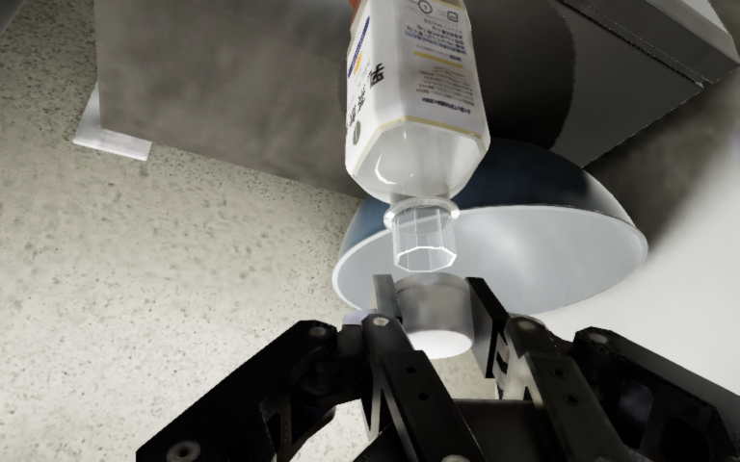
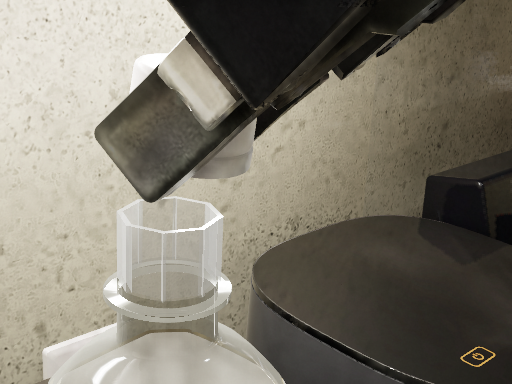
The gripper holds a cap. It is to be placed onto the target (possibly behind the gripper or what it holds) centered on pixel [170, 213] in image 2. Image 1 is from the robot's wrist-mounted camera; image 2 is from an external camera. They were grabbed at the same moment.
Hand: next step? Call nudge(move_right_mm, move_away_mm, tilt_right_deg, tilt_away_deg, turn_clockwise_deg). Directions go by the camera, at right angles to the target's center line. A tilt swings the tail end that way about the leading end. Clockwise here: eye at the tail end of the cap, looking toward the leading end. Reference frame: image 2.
nudge(-3.8, 1.5, -8, 2, 0)
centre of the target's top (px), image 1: (424, 260)
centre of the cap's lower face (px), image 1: (428, 292)
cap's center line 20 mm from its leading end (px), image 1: (432, 341)
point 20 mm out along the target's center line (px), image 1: (428, 306)
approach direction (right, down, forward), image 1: [-0.01, -0.88, 0.48]
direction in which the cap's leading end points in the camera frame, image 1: [0.00, -0.80, 0.60]
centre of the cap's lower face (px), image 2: (186, 155)
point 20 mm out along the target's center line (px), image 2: (170, 135)
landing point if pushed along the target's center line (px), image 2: (185, 215)
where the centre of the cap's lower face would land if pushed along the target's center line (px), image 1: (425, 256)
